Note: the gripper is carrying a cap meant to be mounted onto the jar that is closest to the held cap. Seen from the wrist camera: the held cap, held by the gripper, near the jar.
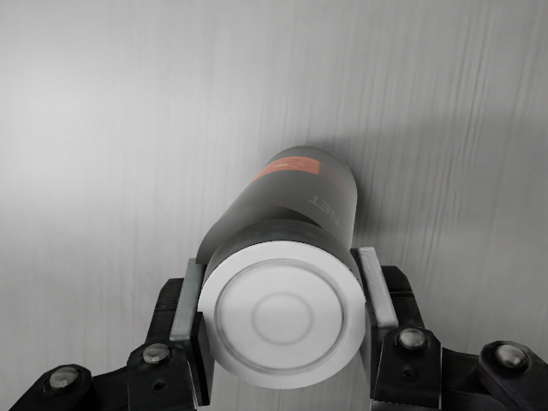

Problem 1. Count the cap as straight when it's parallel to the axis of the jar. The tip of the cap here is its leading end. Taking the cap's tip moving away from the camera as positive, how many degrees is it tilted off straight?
-3°
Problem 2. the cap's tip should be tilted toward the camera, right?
no
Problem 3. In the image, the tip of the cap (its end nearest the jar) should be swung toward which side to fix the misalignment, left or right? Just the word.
right
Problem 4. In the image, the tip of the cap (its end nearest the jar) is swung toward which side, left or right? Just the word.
left
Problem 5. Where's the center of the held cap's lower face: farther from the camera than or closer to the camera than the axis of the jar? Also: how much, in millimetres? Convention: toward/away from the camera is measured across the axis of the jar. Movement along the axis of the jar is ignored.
Farther, 0.2 mm
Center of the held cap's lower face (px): [282, 292]
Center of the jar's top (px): [268, 279]
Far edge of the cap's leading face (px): [257, 354]
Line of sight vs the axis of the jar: 25°
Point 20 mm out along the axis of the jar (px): [254, 312]
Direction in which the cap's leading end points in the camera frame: [0.01, -0.38, 0.93]
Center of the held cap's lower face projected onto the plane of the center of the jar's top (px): [284, 286]
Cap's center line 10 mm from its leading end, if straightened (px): [276, 309]
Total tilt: 10°
